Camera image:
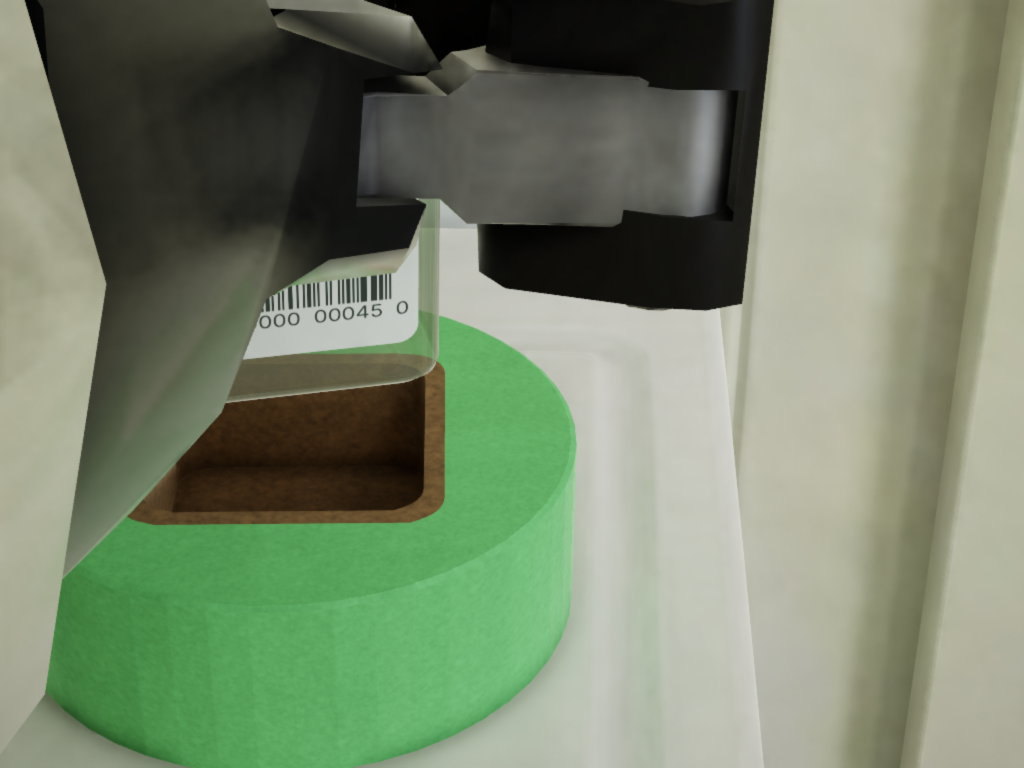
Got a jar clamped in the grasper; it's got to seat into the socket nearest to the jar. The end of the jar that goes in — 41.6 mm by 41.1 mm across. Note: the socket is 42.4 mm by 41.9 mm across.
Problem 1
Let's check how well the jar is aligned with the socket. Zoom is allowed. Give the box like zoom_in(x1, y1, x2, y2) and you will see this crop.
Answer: zoom_in(60, 180, 550, 670)
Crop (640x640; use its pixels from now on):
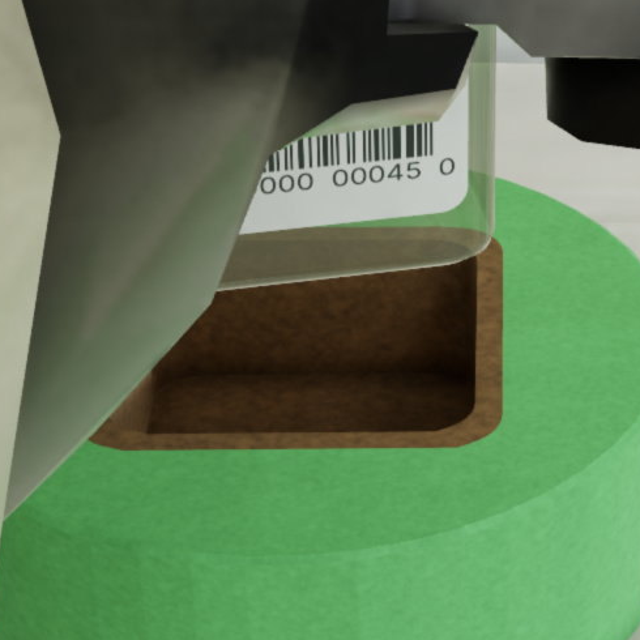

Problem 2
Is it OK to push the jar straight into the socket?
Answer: Not yet. Turn the jar 14° clockwise, as seen from its back end. Then guide it straight in.

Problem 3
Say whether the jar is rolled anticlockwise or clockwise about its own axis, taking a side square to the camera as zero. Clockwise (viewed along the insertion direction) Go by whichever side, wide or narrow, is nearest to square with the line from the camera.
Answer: anticlockwise

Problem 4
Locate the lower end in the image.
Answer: [290, 201]

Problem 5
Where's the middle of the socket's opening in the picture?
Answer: [300, 330]

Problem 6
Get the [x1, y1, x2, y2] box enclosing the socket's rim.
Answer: [101, 238, 477, 434]

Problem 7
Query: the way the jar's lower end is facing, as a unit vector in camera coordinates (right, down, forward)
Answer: [-0.02, 0.87, 0.50]

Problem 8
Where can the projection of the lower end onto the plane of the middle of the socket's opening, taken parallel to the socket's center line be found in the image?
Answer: [297, 330]

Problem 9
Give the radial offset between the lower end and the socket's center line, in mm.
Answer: 0.4 mm
